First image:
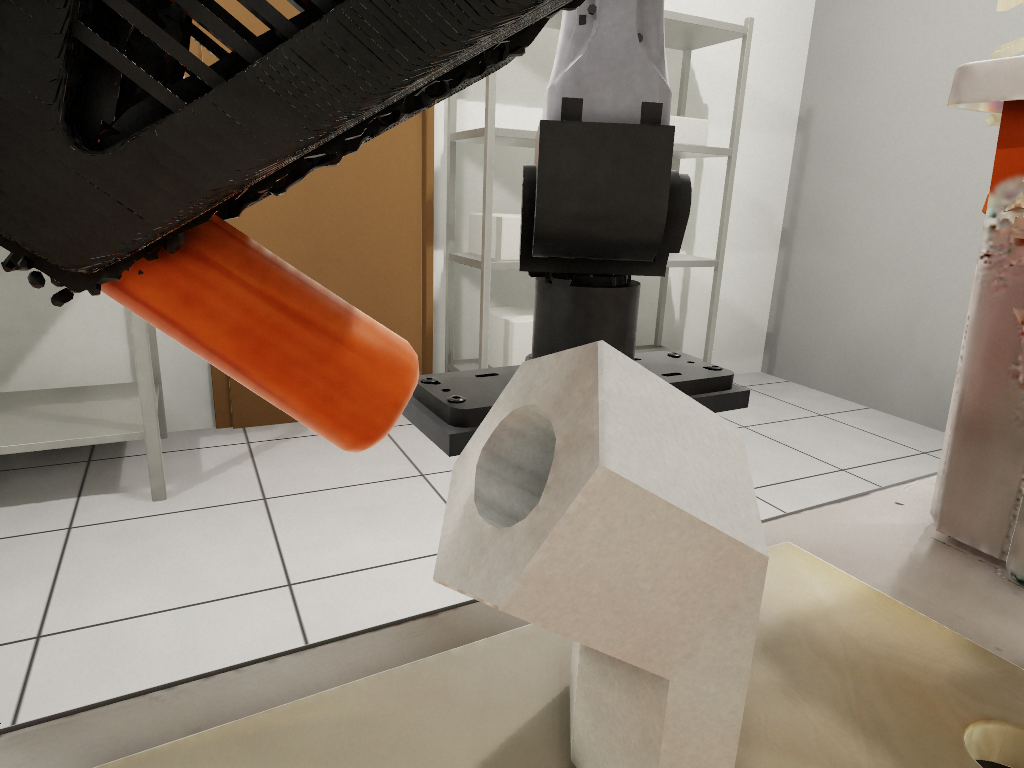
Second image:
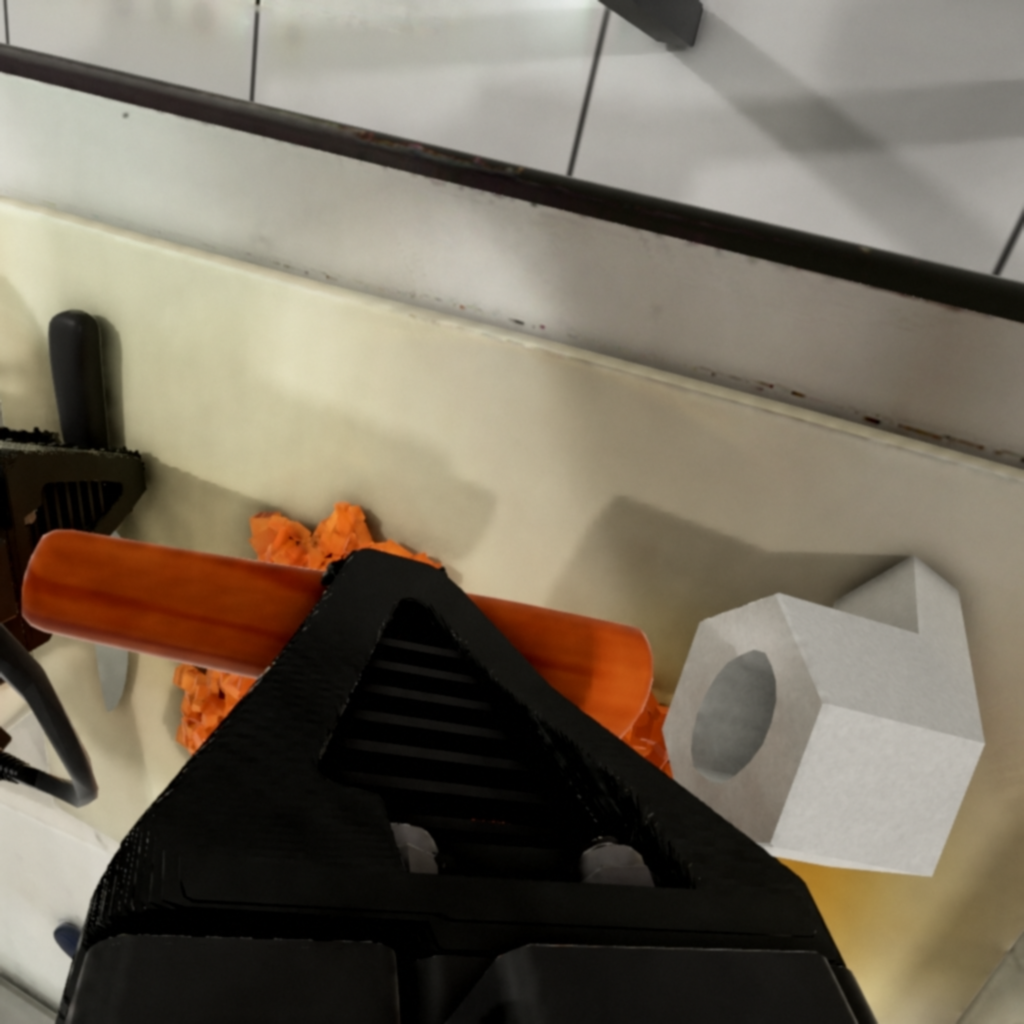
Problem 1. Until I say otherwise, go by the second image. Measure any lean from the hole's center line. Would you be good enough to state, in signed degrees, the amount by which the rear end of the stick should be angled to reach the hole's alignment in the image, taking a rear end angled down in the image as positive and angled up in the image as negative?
-1.7°

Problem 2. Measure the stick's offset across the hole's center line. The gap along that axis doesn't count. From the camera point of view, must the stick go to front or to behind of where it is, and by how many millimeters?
To front, 1 mm

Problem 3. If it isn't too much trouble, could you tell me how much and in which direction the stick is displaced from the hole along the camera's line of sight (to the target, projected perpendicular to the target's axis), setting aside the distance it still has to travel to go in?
1 mm away from the camera

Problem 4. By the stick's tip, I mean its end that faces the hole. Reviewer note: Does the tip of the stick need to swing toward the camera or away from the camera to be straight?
The tip needs to swing 6.0° toward the camera.

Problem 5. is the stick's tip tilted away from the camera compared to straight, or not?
yes
